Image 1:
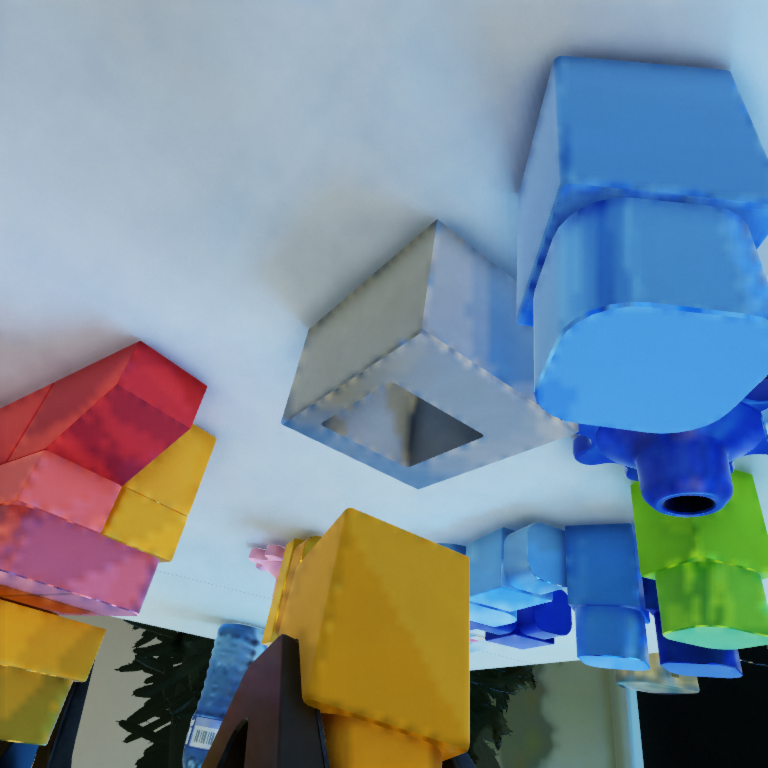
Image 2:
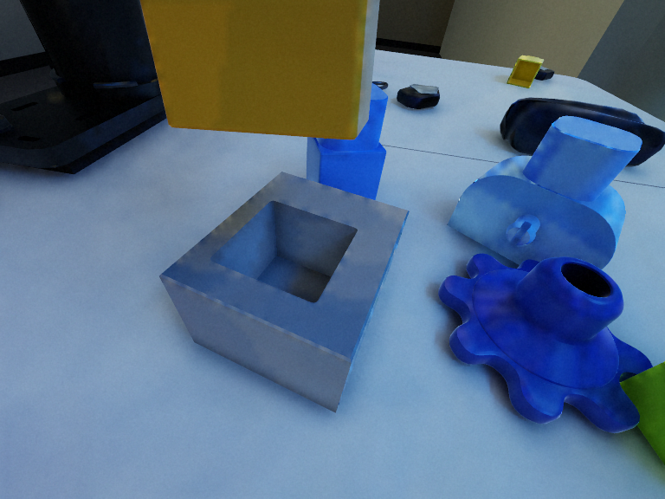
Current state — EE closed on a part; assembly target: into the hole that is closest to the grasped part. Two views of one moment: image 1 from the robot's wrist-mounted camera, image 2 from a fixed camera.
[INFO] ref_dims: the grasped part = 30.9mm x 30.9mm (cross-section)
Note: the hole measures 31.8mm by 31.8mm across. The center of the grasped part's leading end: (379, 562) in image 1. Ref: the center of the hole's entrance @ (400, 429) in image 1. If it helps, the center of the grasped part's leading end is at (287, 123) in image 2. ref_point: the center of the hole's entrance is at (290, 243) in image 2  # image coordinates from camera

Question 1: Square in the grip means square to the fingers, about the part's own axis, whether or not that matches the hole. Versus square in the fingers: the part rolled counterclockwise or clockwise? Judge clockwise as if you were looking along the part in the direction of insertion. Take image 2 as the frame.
counterclockwise
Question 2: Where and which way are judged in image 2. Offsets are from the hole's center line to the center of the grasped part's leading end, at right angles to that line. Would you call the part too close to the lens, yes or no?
Yes
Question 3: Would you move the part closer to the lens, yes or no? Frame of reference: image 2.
No
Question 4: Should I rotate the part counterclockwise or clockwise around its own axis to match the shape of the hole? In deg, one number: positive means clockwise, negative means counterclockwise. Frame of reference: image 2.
+12.3
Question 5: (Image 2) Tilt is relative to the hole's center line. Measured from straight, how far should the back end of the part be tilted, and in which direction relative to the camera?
14.9°, toward the camera
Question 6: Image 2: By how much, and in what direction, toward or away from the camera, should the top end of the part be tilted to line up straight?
14.9° toward the camera
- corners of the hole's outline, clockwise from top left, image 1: (319, 424), (390, 381), (485, 435), (407, 467)
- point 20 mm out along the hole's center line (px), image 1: (389, 499)
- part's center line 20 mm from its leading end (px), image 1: (366, 649)
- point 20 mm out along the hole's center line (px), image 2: (288, 183)
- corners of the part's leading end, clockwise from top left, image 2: (165, 127), (247, 113), (368, 121), (356, 140)
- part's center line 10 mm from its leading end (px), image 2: (285, 64)
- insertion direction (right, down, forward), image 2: [-0.09, 0.71, 0.70]
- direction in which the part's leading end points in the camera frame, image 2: [-0.04, 0.87, 0.50]
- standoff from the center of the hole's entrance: 35 mm
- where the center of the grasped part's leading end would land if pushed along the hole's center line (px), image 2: (290, 247)
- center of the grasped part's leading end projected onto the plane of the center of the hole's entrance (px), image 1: (399, 433)
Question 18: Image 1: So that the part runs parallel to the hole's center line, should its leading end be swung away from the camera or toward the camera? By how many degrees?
toward, 14.9 degrees
